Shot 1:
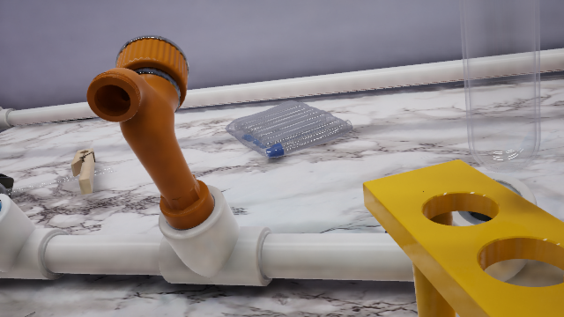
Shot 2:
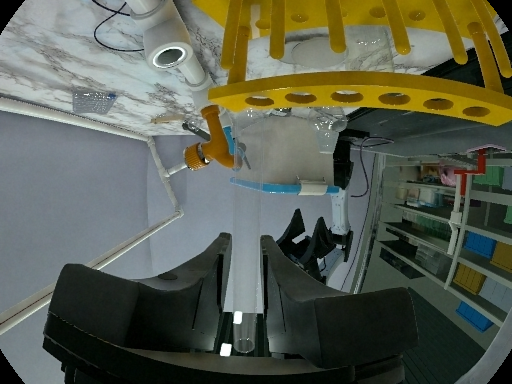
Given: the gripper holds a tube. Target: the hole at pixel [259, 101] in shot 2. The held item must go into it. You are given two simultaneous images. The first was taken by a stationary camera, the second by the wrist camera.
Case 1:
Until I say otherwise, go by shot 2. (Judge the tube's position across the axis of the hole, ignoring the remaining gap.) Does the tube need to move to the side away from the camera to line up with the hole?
Yes
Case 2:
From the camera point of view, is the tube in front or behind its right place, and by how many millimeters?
In front, 13.1 mm
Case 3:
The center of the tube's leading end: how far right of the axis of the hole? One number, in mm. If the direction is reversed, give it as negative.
-5.9
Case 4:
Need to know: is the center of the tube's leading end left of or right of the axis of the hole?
left
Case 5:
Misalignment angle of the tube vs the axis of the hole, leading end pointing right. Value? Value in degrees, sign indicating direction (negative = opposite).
-1
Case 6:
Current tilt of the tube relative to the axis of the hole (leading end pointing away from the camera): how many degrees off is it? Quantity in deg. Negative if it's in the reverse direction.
-1
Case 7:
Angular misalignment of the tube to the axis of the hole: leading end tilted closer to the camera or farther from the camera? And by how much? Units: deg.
closer, 1 degree
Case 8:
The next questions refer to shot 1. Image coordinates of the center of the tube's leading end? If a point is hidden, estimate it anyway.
(504, 169)
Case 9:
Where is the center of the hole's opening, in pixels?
(459, 207)
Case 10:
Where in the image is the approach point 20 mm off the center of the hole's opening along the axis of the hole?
(456, 146)
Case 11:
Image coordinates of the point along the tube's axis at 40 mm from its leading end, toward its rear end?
(499, 36)
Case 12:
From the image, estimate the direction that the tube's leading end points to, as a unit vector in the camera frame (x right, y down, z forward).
[0.19, 0.92, 0.36]
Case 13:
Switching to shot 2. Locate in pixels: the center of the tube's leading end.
(250, 107)
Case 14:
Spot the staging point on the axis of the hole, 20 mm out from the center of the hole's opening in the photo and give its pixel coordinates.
(258, 127)
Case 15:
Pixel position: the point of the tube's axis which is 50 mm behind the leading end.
(248, 180)
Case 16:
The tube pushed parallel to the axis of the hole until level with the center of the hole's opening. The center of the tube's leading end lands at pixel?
(251, 95)
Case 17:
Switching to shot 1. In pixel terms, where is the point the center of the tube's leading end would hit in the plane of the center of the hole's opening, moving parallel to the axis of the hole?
(505, 198)
